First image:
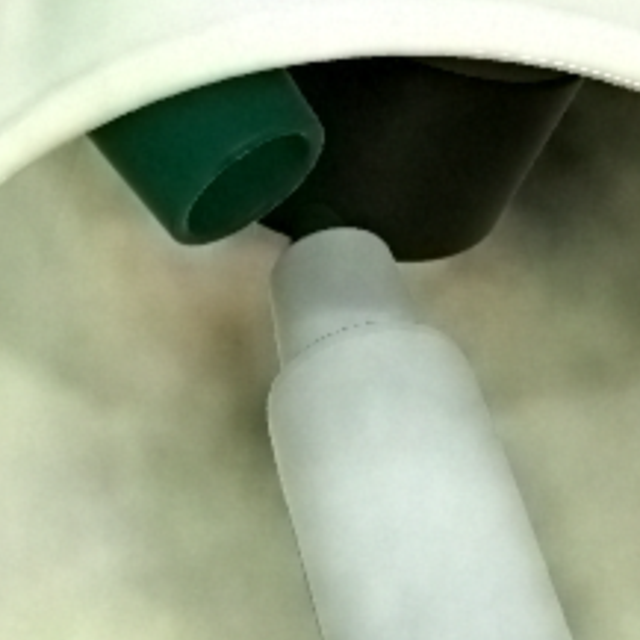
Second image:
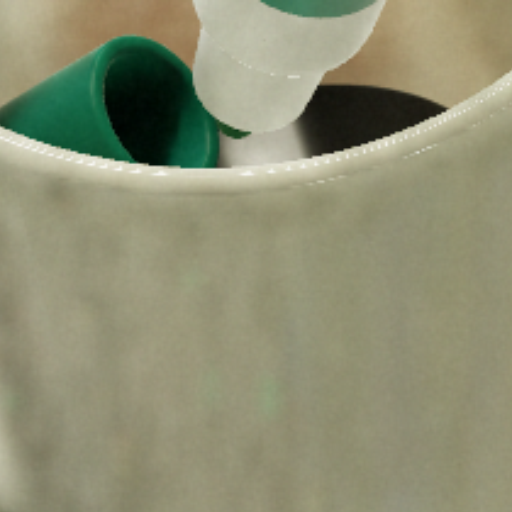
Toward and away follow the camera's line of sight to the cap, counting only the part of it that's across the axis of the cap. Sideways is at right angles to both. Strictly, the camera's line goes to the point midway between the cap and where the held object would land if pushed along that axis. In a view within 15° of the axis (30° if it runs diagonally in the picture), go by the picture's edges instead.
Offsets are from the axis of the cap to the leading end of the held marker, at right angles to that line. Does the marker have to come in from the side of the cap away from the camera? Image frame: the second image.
Yes
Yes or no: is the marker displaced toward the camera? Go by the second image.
No
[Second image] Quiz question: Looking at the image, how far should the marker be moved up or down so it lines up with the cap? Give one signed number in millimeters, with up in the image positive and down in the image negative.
+4.7 mm
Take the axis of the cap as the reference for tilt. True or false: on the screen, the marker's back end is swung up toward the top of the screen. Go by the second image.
True
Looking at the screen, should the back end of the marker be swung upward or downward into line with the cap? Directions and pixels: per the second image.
downward
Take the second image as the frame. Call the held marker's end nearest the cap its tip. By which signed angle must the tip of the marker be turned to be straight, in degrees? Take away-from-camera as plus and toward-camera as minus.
-19.8°
